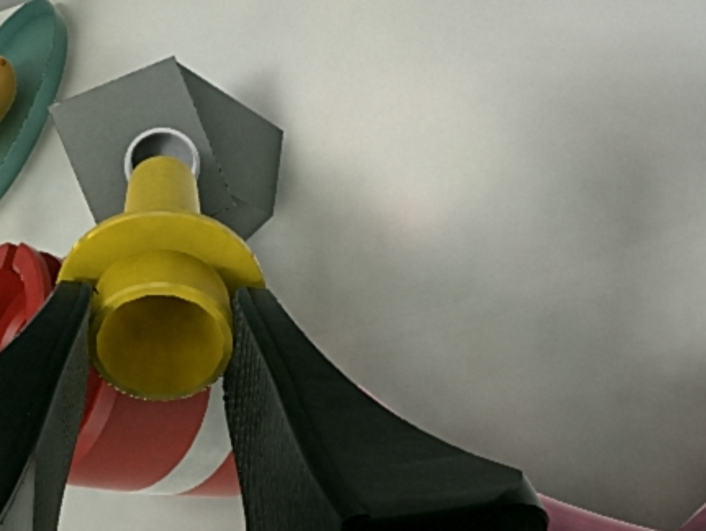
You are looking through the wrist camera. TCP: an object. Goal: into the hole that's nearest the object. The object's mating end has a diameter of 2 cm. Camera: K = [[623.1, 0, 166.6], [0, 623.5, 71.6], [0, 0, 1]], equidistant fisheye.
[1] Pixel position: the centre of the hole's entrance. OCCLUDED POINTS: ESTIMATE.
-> (162, 165)

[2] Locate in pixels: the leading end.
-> (162, 187)

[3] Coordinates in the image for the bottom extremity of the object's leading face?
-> (162, 218)

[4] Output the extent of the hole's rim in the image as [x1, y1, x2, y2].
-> [128, 131, 195, 198]

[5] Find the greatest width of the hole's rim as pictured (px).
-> 67 px

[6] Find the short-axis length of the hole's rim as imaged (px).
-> 66 px

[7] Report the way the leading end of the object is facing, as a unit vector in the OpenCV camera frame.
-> [0.00, -0.19, 0.98]

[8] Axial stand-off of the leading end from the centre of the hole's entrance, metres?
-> Can't tell exactly when looking along the axis: about 0.0070 to 0.0280 m. A look from the side would settle it.

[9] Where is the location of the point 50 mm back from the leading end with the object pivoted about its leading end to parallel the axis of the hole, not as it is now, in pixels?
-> (161, 224)

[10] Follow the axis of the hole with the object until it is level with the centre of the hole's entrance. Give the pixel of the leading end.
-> (162, 178)

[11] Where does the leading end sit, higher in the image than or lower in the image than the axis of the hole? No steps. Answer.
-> lower

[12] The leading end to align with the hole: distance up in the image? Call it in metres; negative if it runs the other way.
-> 0.0044

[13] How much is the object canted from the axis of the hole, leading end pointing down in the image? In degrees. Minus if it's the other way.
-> -12.7

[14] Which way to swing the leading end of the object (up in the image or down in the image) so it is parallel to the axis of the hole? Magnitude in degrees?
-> down, 12.7°
